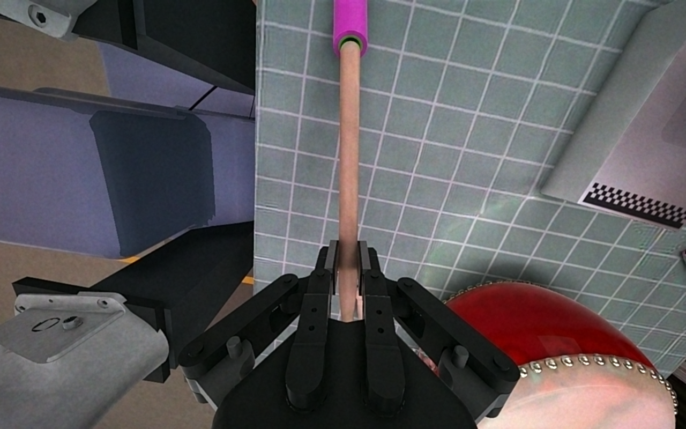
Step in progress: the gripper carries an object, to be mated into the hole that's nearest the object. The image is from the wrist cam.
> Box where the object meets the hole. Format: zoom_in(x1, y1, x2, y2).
zoom_in(280, 0, 420, 140)
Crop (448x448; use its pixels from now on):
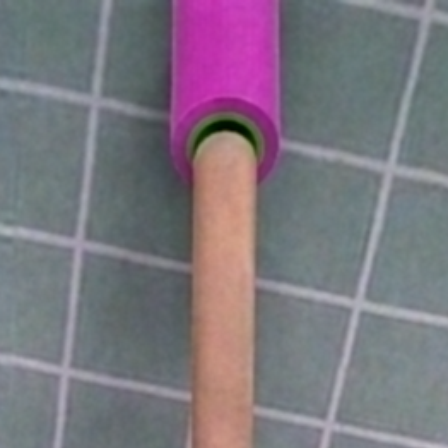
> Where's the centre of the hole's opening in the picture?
(225, 150)
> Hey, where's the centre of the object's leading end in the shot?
(225, 147)
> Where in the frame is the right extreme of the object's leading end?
(252, 147)
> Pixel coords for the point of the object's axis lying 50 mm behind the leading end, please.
(223, 356)
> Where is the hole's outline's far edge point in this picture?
(225, 178)
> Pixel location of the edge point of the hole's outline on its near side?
(225, 119)
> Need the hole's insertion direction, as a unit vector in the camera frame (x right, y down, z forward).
[0.01, -0.99, 0.14]
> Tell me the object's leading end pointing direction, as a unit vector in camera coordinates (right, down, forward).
[0.01, -1.00, -0.03]
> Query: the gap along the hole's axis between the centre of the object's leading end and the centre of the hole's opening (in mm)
7.1 mm
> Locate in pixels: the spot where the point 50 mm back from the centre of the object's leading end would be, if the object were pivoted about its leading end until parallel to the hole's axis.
(224, 335)
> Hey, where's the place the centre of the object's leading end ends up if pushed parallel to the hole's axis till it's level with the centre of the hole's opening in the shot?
(225, 122)
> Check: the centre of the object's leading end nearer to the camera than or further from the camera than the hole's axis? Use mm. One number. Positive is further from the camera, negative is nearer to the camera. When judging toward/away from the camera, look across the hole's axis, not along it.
-7.4
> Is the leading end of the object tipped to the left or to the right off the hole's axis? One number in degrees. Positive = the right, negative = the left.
0.5
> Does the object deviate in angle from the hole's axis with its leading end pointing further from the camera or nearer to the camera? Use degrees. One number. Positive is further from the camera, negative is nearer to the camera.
-10.0
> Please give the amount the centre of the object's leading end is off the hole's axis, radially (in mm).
7.4 mm
